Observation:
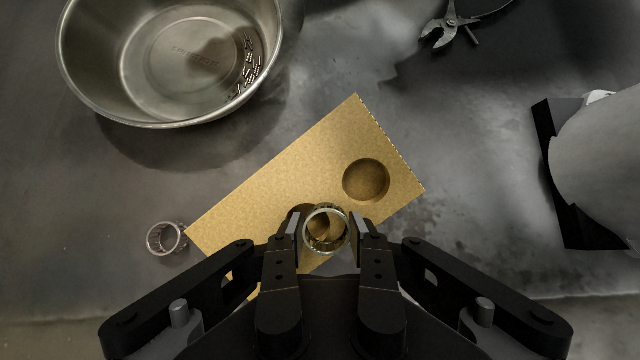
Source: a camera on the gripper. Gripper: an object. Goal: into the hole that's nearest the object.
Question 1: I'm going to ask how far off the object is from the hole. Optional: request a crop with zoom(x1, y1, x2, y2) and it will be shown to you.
zoom(230, 140, 380, 290)
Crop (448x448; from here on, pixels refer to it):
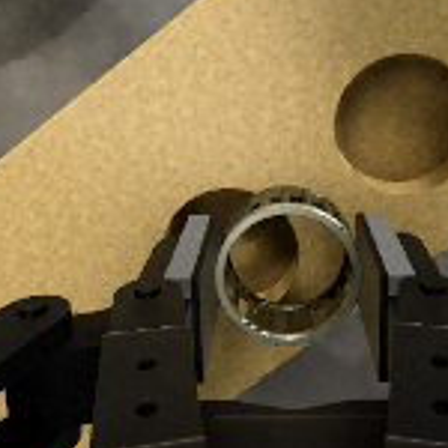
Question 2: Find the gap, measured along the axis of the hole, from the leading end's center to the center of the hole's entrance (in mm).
1.8
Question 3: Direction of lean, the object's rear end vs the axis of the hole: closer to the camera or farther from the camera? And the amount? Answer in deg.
3 degrees closer
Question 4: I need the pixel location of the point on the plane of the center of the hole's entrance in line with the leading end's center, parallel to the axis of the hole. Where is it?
x=287, y=247
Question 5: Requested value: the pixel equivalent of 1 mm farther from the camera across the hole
3.7
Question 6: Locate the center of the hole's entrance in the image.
x=230, y=254
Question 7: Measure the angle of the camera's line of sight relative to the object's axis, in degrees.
19
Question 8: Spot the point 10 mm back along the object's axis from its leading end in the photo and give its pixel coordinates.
x=287, y=264
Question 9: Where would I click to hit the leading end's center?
x=287, y=249
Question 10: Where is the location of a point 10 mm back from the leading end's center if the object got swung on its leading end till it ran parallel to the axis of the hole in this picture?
x=287, y=266
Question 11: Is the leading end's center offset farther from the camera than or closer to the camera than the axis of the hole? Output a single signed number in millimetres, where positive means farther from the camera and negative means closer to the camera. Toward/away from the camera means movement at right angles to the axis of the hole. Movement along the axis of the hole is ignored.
-3.3
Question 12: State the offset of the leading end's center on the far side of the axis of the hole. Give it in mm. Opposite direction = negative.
-3.3
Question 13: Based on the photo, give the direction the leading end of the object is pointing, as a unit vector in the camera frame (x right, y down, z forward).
[0.02, -0.14, 0.99]
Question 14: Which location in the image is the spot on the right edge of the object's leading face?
x=353, y=255
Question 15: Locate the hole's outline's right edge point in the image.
x=298, y=260
